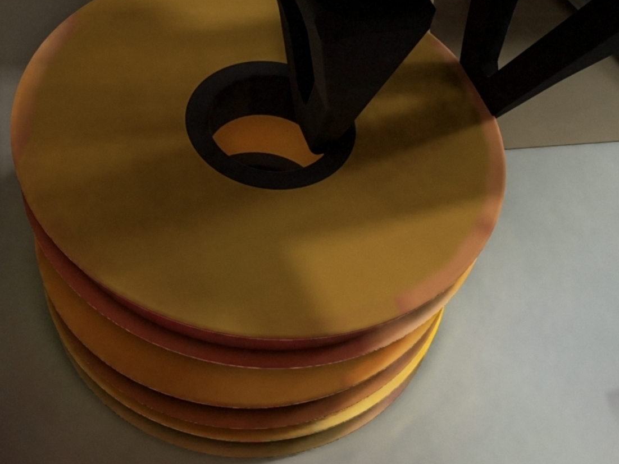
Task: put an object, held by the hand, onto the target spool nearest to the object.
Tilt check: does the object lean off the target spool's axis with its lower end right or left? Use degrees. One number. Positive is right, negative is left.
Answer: -3.1

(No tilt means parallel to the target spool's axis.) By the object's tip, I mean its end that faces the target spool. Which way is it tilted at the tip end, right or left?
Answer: left

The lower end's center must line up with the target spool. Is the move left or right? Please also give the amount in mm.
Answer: Left, 2.1 mm
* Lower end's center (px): (266, 160)
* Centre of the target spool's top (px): (256, 208)
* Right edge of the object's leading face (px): (485, 180)
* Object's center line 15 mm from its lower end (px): (271, 122)
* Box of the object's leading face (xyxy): [20, 7, 486, 367]
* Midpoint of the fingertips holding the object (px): (392, 122)
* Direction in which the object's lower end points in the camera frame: [-0.19, 0.56, 0.81]
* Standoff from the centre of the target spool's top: 23.1 mm
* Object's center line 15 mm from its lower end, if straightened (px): (268, 122)
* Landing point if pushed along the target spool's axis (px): (263, 210)
